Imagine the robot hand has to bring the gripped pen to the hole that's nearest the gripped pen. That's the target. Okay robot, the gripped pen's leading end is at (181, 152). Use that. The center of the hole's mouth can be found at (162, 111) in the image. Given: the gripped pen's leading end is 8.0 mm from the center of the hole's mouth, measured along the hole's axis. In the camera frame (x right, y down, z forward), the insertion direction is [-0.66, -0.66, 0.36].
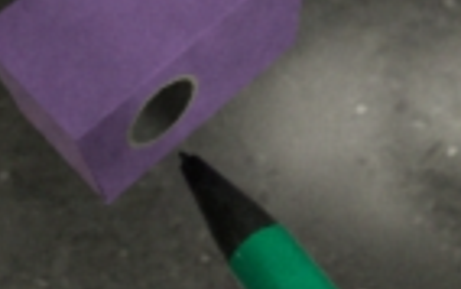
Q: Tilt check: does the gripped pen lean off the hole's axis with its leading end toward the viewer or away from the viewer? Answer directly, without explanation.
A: Away
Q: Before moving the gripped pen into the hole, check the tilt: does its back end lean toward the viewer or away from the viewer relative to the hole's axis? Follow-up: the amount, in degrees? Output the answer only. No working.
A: Toward, 18 deg
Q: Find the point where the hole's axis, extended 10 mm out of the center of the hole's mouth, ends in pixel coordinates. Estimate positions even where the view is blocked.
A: (201, 148)
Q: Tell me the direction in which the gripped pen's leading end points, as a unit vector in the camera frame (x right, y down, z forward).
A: [-0.47, -0.63, 0.62]
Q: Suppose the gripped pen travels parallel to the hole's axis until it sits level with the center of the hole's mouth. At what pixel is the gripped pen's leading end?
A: (150, 123)
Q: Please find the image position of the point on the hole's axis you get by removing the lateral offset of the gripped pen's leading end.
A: (193, 141)
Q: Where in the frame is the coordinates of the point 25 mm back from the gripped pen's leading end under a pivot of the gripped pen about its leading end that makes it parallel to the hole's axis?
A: (286, 254)
